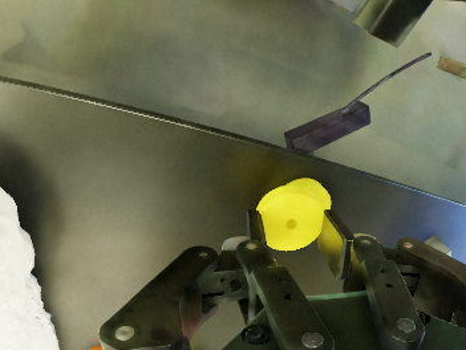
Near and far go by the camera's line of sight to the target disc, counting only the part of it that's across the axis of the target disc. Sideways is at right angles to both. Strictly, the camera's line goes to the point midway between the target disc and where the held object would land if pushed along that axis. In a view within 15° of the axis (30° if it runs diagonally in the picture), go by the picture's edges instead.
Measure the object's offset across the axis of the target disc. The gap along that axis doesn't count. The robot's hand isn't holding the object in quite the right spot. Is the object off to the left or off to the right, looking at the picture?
It's off to the left.
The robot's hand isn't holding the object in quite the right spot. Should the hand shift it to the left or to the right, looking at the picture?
It should shift it to the right.
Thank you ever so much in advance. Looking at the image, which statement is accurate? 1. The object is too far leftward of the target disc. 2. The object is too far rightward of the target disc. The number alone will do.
1
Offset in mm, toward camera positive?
14.5 mm
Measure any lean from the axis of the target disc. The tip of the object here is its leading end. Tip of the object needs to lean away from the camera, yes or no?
No
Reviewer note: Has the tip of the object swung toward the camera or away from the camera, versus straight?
The tip has swung 11° away from the camera.
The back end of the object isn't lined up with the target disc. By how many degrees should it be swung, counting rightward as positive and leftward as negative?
+8°
